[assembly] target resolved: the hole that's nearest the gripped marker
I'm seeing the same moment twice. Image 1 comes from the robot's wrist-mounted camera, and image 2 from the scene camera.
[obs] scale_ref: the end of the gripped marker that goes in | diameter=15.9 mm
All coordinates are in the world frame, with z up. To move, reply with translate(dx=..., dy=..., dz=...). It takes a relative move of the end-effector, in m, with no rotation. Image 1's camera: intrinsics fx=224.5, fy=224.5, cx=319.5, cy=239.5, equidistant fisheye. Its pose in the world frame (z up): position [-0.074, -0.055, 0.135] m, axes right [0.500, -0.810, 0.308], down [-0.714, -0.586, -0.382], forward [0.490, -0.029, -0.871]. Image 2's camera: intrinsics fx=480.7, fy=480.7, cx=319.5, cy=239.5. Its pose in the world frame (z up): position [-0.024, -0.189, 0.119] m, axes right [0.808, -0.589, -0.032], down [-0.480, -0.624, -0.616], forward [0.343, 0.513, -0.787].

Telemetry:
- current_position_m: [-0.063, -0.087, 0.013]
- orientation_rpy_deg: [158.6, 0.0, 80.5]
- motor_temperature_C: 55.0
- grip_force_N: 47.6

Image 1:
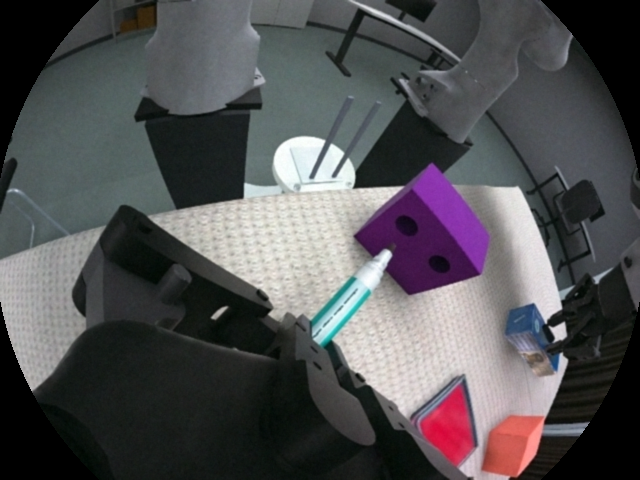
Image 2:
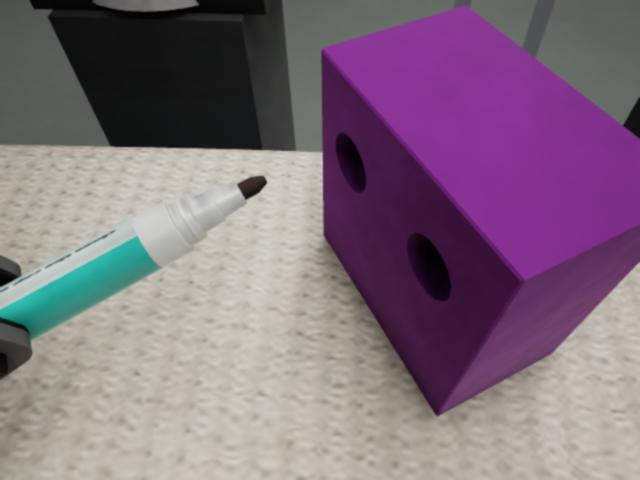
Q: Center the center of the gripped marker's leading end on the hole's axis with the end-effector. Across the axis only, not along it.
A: translate(dx=0.000, dy=-0.001, dz=-0.005)

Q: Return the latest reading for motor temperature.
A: 55.0 C
